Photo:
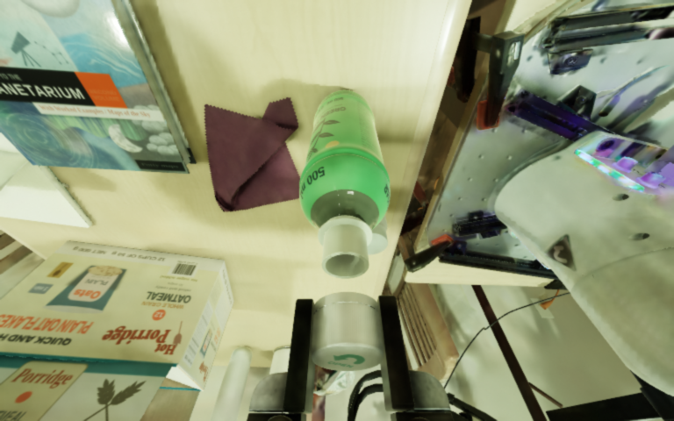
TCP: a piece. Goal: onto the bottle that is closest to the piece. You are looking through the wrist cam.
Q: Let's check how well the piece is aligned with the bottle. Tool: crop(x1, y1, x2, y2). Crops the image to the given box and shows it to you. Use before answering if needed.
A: crop(240, 200, 440, 400)
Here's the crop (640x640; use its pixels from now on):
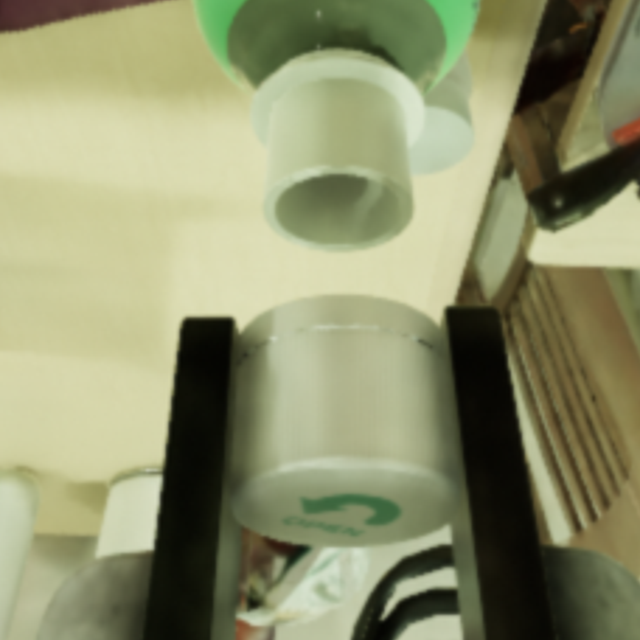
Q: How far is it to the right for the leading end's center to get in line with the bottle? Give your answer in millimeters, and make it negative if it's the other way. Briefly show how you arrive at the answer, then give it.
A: Leading end at [341, 349], bottle at [338, 213]
Gap along the axis ≈ 21.7 mm
Pushed straight on, it lands at [339, 221]
Its miss has a component of 1.8 px to the right
Scale that way ≈ 5.98 px/mm
Offset = 1.8 / 5.98 = 0.3 mm
So: -0.3
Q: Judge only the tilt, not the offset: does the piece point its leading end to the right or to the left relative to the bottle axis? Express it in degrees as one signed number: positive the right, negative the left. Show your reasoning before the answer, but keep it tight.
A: Leading end at [341, 349]
20 mm back along its center line: [345, 505]
If it were straight, that would be at [343, 508]
The difference has a component of 2.8 px to the right
At about 7.97 px/mm, that's 2.8 / 7.97 = 0.4 mm
Its tail end leans asin(0.4 / 20) = 1° that way, so its leading end points to the left
So: -1
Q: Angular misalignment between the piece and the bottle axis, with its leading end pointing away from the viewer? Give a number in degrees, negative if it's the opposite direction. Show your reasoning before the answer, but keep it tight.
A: If it were straight, the piece would be seen about 66° from end-on
It's seen about 63° from end-on
Its tail end leans 66 - 63 = 3° toward the viewer, so its leading end points away from the viewer
So: 3
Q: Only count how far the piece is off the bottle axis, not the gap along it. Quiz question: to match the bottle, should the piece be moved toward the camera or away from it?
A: Toward it
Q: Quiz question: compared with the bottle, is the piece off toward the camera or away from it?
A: Away from it
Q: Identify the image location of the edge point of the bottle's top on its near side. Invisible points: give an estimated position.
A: [337, 166]
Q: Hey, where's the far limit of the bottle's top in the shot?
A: [338, 253]
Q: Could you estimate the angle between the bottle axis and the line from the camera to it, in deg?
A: 57
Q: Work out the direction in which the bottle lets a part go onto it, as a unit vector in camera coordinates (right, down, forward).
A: [0.02, -0.68, 0.73]
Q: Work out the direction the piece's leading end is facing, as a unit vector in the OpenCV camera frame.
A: [0.00, -0.63, 0.77]
